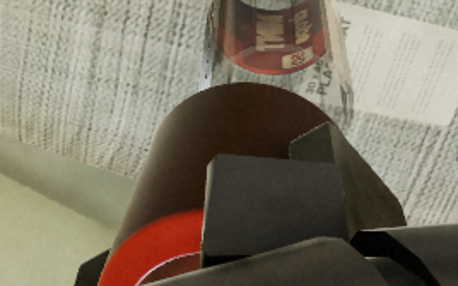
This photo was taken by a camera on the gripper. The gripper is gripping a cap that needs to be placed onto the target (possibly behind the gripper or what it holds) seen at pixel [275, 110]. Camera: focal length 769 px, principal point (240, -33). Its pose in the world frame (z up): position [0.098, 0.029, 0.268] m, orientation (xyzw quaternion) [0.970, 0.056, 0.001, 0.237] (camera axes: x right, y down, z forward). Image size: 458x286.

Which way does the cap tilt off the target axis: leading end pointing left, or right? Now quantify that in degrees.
5° right
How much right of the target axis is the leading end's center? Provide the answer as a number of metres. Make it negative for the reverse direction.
-0.0047
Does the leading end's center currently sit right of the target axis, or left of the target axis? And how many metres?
0.0047 m left
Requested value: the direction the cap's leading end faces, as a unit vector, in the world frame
[0.11, -0.15, -0.98]
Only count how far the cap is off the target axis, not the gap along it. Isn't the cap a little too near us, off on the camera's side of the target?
Yes
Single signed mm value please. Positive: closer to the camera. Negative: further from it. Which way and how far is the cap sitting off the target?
0.9
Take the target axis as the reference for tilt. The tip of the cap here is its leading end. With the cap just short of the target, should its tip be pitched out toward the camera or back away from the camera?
Out toward the camera
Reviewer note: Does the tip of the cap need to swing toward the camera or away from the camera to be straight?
The tip needs to swing 10° toward the camera.
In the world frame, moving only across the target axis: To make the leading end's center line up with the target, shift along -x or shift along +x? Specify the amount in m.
0.0048 m +x
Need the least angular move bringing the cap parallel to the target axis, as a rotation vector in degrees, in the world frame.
[9, 6, 0]
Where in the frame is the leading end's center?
(251, 176)
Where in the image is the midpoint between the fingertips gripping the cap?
(241, 228)
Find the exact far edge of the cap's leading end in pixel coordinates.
(251, 265)
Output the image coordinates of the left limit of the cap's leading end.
(148, 171)
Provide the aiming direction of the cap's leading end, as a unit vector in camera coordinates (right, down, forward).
[0.12, -0.30, 0.95]
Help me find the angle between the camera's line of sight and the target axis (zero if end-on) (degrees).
38
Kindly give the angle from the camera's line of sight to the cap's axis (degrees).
33
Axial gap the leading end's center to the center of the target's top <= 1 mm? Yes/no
No
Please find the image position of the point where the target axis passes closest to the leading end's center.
(277, 180)
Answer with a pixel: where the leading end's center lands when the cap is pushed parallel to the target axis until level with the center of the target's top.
(253, 106)
